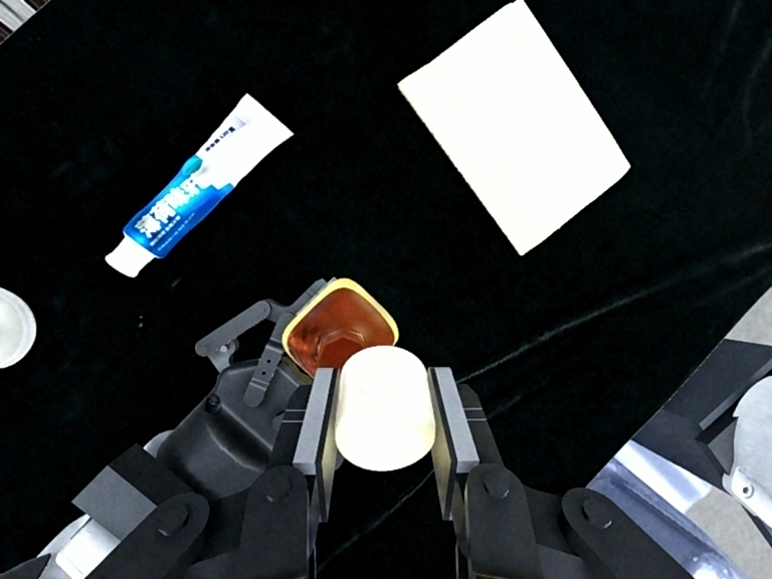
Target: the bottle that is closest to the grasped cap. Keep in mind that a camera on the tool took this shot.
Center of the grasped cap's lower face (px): [384, 380]
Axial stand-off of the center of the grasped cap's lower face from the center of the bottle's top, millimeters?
Can't tell exactly from nearly end-on: roughly 25 to 42 mm. A look from the side would settle it.
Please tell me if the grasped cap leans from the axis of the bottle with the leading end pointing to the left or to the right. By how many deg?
5° right
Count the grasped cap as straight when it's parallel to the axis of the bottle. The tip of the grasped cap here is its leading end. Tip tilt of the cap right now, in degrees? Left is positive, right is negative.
-5°
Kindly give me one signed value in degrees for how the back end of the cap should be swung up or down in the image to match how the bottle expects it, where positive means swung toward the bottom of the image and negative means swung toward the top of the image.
-25°
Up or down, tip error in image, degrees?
Up 25°
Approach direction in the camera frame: [-0.12, -0.02, 0.99]
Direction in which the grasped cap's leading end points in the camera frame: [-0.02, -0.44, 0.90]
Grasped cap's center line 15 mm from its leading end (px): [385, 412]
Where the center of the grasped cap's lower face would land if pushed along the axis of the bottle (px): [376, 361]
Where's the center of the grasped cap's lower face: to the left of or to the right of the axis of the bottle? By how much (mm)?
14.3 mm right
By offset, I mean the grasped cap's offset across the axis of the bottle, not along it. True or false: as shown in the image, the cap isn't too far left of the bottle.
True
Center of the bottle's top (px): [343, 362]
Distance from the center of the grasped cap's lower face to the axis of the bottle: 14.3 mm
